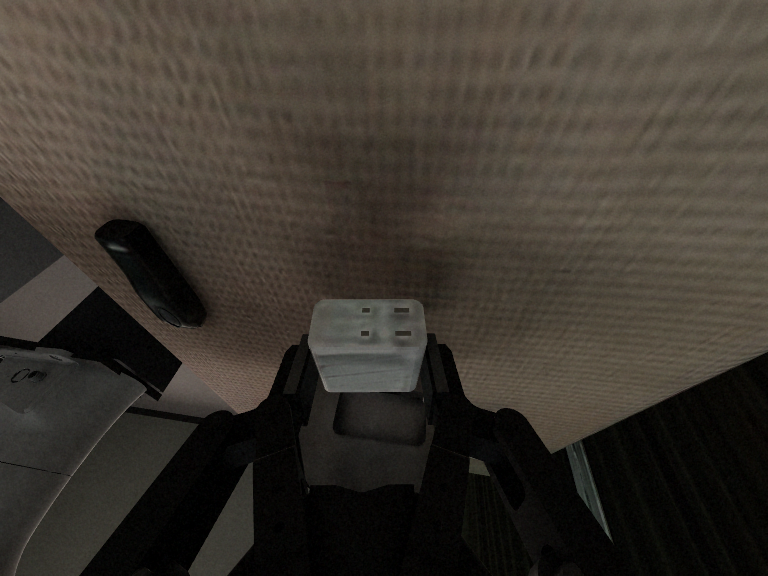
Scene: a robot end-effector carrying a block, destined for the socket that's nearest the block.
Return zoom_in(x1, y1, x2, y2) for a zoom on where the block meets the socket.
zoom_in(300, 290, 520, 510)
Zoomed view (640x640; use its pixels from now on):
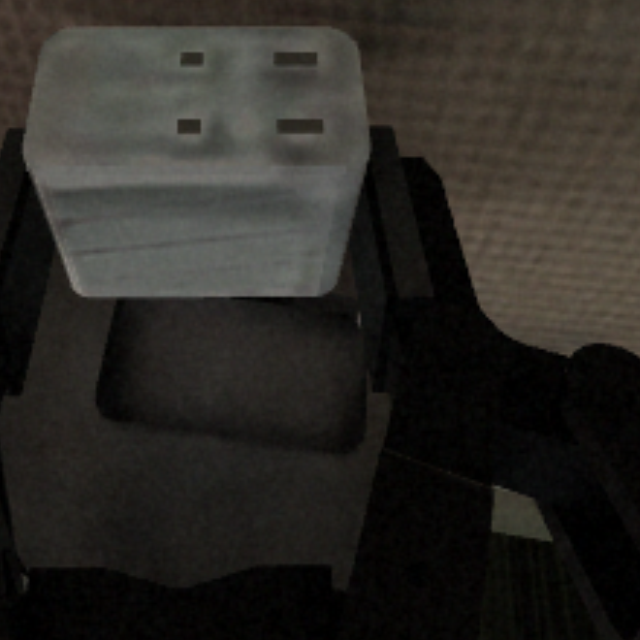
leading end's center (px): (205, 231)
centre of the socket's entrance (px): (236, 355)
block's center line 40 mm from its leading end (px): (200, 125)
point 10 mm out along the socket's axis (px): (236, 339)
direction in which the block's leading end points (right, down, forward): [-0.01, 0.65, 0.76]
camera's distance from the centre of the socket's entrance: 20.0 cm
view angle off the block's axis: 25°
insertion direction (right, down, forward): [-0.02, 0.66, 0.75]
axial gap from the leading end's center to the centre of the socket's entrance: 33.7 mm
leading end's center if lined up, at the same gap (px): (237, 296)
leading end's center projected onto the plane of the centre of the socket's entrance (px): (208, 296)
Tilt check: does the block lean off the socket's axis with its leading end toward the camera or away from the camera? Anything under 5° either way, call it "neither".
neither
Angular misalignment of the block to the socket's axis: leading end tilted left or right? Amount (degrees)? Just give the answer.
0°
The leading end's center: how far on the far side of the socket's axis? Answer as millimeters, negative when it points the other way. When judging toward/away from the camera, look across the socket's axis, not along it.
13.4
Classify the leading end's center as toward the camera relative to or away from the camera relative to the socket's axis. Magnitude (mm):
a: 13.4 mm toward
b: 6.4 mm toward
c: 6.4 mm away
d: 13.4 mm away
d
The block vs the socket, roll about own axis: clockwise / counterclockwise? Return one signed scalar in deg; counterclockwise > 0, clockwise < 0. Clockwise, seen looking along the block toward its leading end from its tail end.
8
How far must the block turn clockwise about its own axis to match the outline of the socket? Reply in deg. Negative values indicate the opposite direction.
8
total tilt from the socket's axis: 1°
